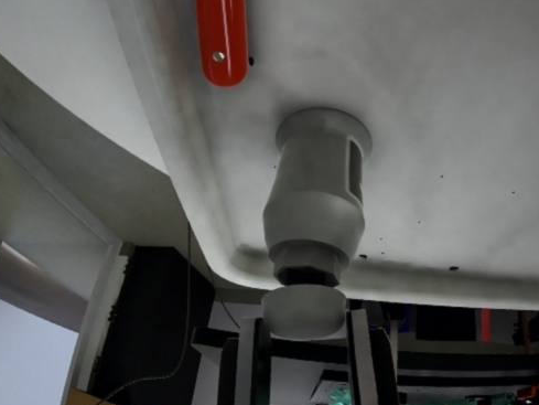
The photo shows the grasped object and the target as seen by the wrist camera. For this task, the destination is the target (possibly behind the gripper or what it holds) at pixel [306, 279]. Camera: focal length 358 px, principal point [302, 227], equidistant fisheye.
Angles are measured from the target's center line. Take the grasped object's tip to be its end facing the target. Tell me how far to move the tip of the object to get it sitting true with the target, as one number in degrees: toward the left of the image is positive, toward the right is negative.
-8°
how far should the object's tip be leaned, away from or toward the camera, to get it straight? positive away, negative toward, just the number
-3°
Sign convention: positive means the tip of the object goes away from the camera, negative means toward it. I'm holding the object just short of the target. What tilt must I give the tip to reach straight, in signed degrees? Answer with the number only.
-3
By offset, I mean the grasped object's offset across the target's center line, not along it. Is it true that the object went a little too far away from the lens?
Yes
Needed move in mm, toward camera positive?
1.5 mm
